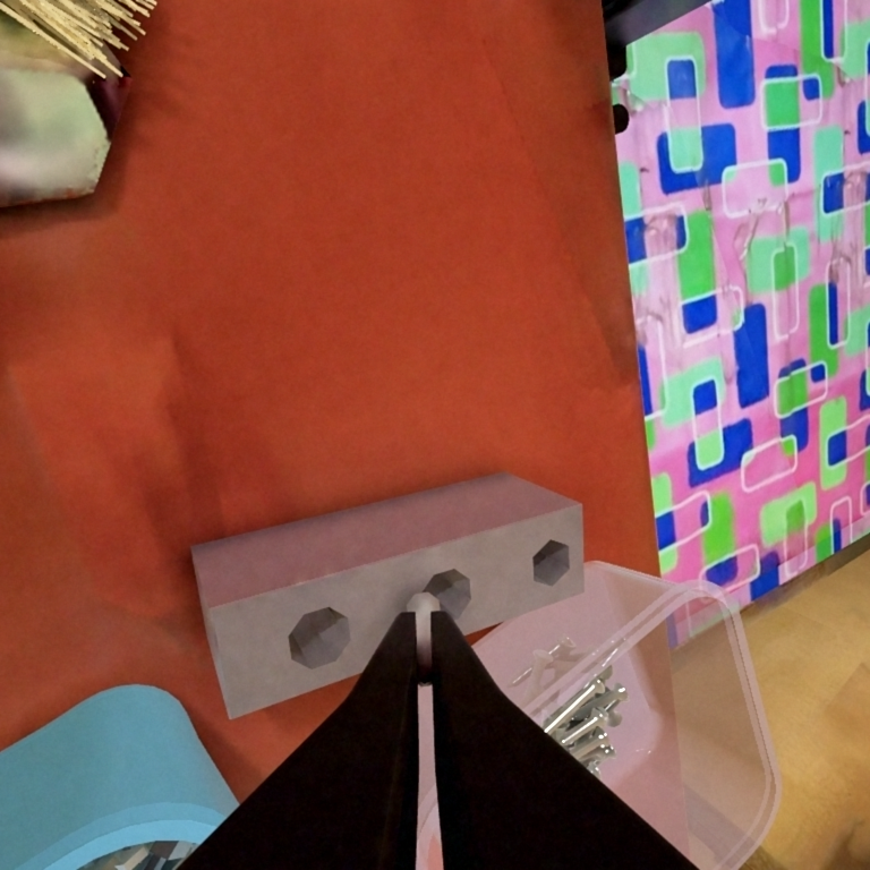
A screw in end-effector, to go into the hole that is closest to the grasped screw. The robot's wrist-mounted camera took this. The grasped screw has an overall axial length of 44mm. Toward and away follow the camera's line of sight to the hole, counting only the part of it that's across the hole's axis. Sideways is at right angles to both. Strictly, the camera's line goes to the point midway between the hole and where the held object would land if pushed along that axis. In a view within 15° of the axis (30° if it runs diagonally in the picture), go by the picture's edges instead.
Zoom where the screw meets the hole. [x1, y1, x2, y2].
[330, 490, 590, 750]
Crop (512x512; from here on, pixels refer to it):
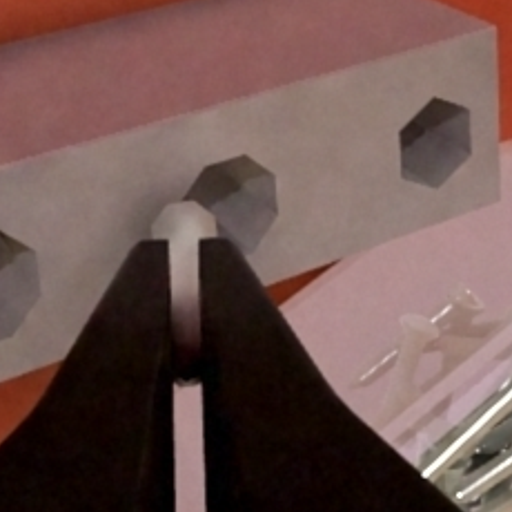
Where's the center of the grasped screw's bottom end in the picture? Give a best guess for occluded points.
(184, 232)
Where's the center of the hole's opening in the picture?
(229, 210)
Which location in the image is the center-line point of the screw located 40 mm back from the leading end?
(186, 359)
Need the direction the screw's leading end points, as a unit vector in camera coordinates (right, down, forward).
[-0.02, 0.02, 1.00]
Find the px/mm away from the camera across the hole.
6.7
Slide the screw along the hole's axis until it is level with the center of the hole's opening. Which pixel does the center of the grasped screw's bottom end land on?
(175, 222)
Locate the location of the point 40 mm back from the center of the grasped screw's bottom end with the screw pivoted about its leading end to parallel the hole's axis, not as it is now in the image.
(383, 425)
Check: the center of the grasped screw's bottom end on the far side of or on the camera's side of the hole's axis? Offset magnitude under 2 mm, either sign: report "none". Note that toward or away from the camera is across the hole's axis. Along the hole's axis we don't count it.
Camera's side
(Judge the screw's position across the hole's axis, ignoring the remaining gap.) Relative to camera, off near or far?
Near
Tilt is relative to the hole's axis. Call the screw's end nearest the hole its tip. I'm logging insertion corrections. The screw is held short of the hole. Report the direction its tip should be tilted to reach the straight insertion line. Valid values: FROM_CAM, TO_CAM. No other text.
TO_CAM
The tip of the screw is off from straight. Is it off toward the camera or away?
away
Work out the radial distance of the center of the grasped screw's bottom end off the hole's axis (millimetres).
7.3 mm
